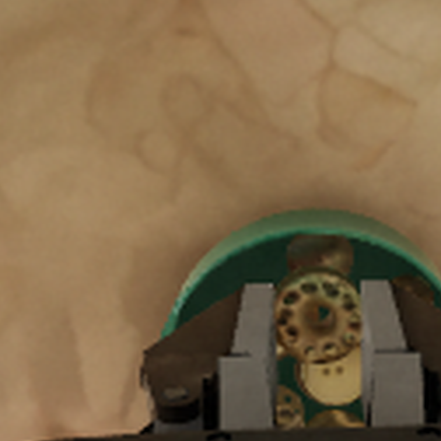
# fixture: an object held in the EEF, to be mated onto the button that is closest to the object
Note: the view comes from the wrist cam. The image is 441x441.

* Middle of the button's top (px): (320, 259)
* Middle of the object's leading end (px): (316, 308)
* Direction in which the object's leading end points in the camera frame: [0.04, -0.26, 0.96]
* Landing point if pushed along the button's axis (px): (312, 257)
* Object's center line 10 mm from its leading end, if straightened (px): (317, 326)
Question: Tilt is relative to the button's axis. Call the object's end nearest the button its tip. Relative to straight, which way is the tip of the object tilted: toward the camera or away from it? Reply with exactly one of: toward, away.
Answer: away
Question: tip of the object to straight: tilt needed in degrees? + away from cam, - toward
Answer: -9°
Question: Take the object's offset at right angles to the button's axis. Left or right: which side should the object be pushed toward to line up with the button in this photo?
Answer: right
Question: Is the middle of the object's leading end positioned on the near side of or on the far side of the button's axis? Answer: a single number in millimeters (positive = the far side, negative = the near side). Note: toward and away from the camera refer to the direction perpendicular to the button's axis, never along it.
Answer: -1
